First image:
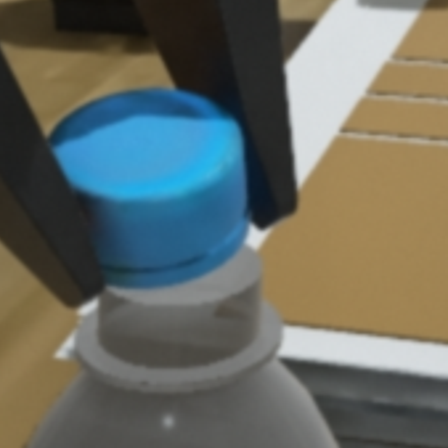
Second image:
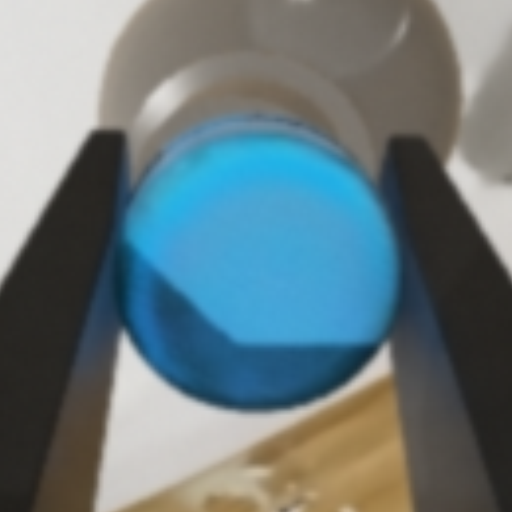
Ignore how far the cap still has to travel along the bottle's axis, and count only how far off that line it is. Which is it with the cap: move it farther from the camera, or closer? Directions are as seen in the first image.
Move it closer to the camera, 1.7 mm.
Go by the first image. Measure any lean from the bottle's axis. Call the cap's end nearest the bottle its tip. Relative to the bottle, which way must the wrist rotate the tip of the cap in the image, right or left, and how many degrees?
Left, 2 degrees
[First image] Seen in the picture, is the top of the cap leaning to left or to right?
left
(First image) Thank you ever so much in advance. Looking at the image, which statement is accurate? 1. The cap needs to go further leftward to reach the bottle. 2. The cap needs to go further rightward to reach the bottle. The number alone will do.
2
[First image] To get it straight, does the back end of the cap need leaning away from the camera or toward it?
Away from the camera
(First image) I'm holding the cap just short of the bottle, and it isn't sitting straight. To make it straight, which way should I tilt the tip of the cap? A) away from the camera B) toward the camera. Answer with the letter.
B
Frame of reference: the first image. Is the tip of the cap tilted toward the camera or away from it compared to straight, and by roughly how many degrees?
Away from the camera, 12°
